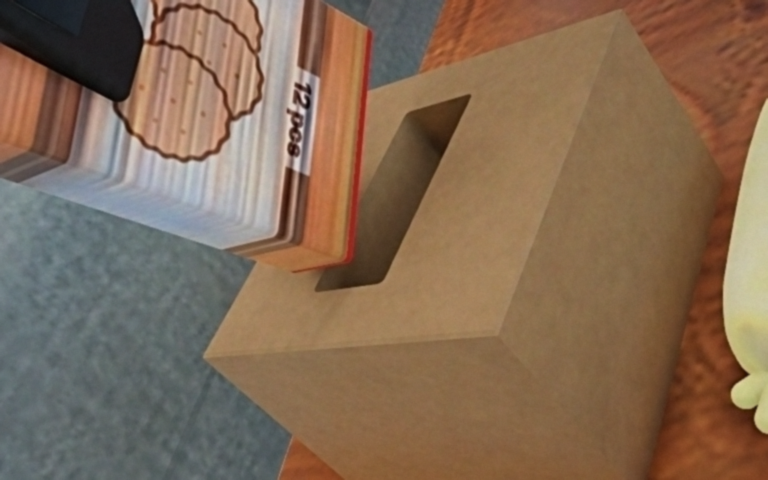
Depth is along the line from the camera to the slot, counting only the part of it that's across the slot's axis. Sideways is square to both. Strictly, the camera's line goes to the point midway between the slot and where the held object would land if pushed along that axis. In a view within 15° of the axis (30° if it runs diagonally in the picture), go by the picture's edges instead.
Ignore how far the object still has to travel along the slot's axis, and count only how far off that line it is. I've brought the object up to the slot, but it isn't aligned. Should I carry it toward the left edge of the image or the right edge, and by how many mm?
The right edge, 4.0 mm
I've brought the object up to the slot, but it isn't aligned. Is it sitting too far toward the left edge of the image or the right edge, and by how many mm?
The left edge, 4.0 mm
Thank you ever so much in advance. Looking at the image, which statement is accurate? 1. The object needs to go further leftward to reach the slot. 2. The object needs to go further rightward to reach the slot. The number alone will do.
2
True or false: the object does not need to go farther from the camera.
True
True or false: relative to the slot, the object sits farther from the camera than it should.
True
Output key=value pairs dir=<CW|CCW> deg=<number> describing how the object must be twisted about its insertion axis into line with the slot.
dir=CW deg=2
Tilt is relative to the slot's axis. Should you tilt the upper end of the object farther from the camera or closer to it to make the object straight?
farther
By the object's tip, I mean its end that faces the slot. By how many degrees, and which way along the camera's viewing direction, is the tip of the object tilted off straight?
16° away from the camera
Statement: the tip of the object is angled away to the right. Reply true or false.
true
